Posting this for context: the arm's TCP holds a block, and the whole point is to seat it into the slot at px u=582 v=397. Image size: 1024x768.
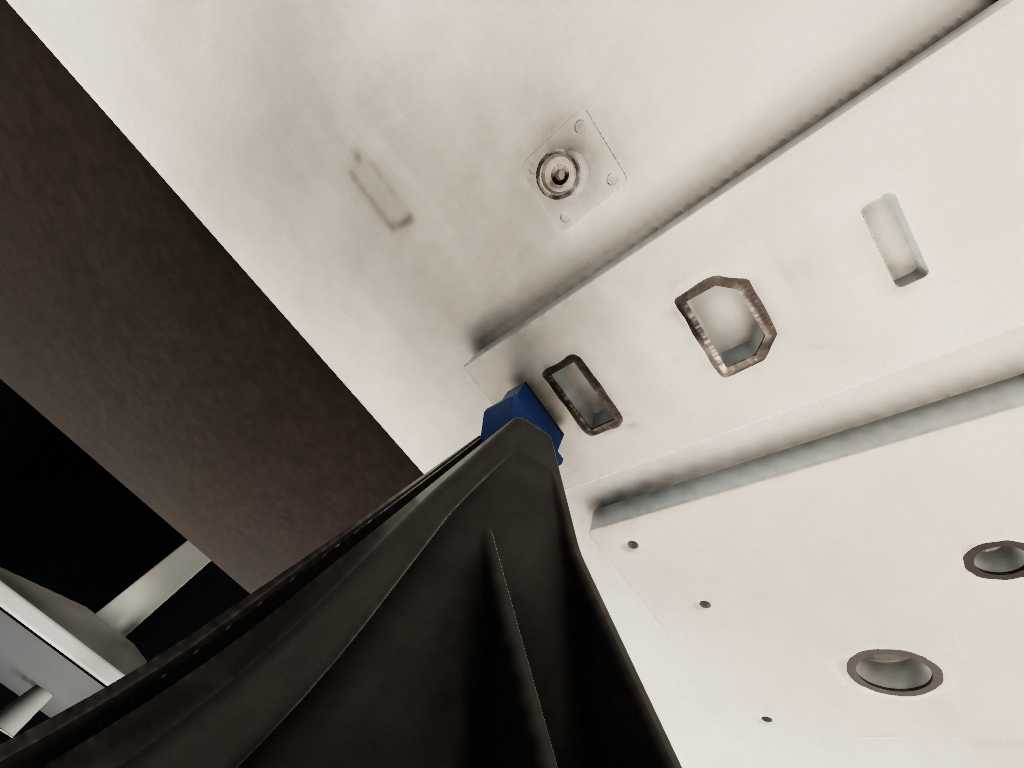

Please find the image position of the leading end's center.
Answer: (536, 412)
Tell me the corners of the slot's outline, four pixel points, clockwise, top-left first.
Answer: (550, 375), (574, 361), (615, 419), (590, 430)
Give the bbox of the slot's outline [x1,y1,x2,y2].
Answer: [550, 361, 615, 430]
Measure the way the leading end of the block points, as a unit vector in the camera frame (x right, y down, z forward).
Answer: [0.32, -0.45, 0.83]
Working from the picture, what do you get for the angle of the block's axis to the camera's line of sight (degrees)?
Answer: 35°
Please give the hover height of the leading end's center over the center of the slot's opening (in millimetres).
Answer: 3 mm
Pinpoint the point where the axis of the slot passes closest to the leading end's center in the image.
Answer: (581, 402)
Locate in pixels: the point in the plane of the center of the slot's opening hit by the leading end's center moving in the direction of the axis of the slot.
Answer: (538, 408)
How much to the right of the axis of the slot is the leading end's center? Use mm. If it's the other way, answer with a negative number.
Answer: -10
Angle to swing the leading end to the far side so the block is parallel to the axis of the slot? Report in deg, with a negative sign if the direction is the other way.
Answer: 0
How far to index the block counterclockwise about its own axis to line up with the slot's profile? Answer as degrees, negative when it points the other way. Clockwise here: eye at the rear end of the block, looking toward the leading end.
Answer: 1
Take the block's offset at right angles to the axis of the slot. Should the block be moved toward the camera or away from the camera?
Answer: toward the camera
